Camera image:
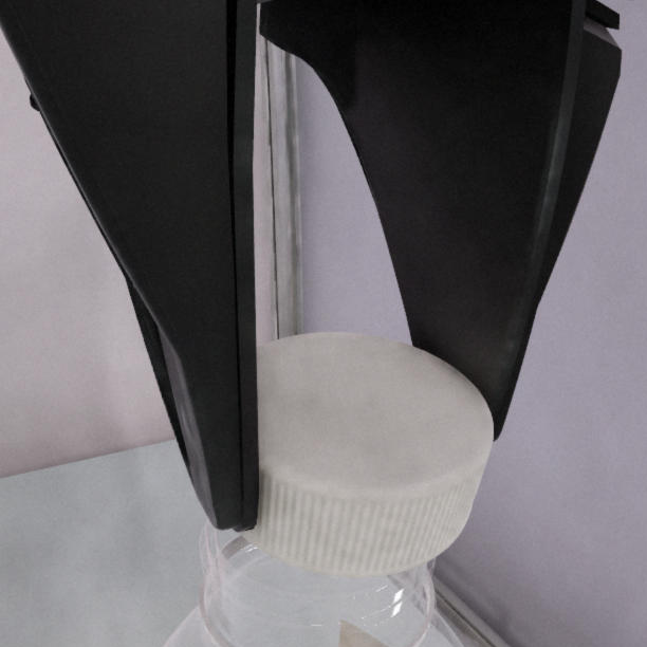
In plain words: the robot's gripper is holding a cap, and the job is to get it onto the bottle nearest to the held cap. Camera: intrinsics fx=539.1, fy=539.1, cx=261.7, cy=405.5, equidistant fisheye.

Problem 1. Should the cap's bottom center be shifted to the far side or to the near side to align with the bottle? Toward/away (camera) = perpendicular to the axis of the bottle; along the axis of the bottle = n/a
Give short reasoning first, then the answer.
Bottom at [344, 474], bottle at [319, 519]
Gap along the axis ≈ 6.0 mm
Pushed straight on, it lands at [343, 504]
Its miss has a component of 16.3 px to the far side
Scale that way ≈ 3.54 px/mm
Offset = 16.3 / 3.54 = 4.6 mm
Answer: near side

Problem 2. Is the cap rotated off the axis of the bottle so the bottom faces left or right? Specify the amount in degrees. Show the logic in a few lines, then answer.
Bottom at [344, 474]
10 mm back along its center line: [352, 425]
If it were straight, that would be at [346, 420]
The difference has a component of 5.2 px right
At about 6.45 px/mm, that's 5.2 / 6.45 = 0.8 mm
Its upper end leans asin(0.8 / 10) = 5° that way, so its bottom points left
Answer: 5 degrees left

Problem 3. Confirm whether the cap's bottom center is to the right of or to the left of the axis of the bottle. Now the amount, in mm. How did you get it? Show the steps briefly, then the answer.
Bottom at [344, 474], bottle at [319, 519]
Gap along the axis ≈ 6.0 mm
Pushed straight on, it lands at [343, 504]
Its miss has a component of 23.8 px right
Scale that way ≈ 5.98 px/mm
Offset = 23.8 / 5.98 = 4.0 mm
Answer: 4.0 mm right

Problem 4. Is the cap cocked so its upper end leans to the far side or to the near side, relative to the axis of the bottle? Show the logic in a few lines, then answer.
If it were straight, the cap would be seen about 58° from end-on
It's seen about 49° from end-on
Its upper end leans 58 - 49 = 9° to the near side, so its bottom points to the far side
Answer: near side
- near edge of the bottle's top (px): [312, 601]
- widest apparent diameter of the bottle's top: 228 px
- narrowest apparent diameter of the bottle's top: 139 px
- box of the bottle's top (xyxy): [205, 461, 433, 601]
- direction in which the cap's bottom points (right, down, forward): [-0.02, 0.82, 0.57]
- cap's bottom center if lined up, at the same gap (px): [319, 489]
